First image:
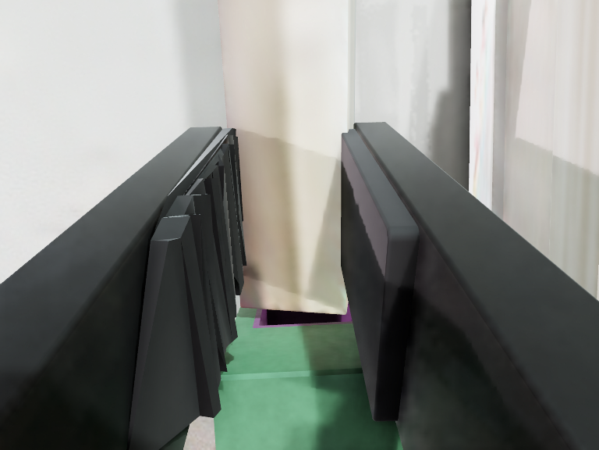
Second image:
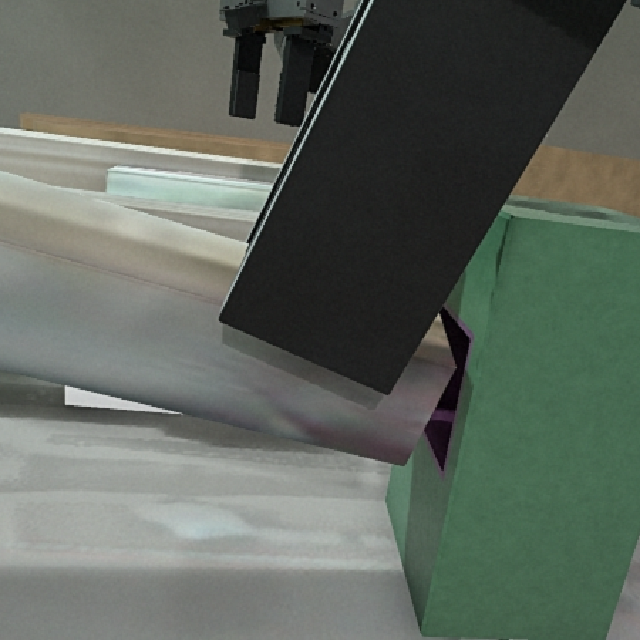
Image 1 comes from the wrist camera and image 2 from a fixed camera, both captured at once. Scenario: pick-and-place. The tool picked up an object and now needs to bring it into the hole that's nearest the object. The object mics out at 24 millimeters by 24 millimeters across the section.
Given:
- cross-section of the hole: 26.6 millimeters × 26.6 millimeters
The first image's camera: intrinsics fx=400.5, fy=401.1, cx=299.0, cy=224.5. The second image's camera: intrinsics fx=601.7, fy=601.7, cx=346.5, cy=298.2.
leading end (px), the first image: [301, 288]
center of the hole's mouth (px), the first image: [315, 304]
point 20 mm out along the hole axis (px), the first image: [312, 225]
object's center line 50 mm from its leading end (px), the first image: [295, 74]
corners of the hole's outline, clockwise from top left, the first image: [265, 292], [358, 288], [380, 319], [258, 325]
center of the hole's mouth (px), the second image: [438, 377]
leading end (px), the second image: [420, 379]
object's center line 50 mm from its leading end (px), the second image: [163, 310]
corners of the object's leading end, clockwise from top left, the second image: [435, 298], [457, 367], [405, 468], [393, 388]
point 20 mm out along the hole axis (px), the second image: [339, 368]
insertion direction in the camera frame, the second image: [0.99, 0.10, 0.14]
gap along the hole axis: 4.5 mm
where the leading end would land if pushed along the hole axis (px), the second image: [443, 381]
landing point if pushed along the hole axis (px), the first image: [302, 305]
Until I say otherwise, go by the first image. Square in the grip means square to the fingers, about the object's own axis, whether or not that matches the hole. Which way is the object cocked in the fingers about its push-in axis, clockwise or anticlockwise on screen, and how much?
clockwise, 11°
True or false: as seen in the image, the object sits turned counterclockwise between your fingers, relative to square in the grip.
False
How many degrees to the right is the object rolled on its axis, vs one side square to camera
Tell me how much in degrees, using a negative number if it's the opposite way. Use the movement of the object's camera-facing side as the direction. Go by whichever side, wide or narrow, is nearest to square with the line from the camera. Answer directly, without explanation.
-11
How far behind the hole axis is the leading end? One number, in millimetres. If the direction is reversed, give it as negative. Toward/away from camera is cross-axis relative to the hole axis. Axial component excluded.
-0.8
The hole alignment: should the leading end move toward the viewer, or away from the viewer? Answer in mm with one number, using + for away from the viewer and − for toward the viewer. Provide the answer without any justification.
+0.8
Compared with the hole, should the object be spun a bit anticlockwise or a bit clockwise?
anticlockwise
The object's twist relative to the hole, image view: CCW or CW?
CW
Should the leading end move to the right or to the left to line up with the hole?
right
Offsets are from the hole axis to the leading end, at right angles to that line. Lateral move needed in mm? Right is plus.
3.3 mm
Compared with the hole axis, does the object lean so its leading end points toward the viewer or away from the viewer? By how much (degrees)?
away, 10 degrees
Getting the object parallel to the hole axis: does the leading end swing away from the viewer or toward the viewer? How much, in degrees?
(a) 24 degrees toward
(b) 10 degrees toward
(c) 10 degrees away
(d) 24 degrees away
b
